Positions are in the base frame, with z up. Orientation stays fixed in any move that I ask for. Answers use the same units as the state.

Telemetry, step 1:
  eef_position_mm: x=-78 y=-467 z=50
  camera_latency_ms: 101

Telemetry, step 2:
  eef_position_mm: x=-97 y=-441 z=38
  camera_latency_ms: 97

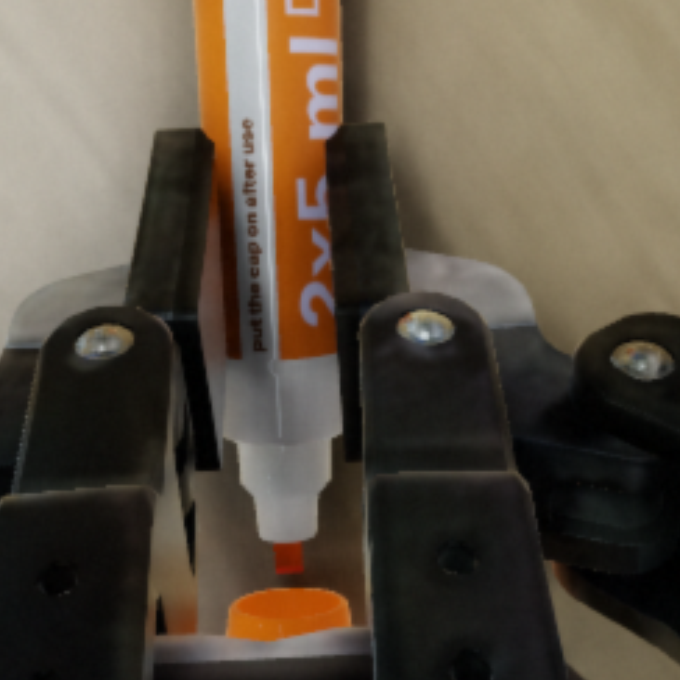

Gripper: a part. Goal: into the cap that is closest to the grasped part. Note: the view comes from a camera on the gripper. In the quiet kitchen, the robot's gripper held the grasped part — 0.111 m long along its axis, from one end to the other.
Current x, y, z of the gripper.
x=-97 y=-441 z=38

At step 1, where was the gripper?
x=-78 y=-467 z=50

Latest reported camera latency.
97 ms
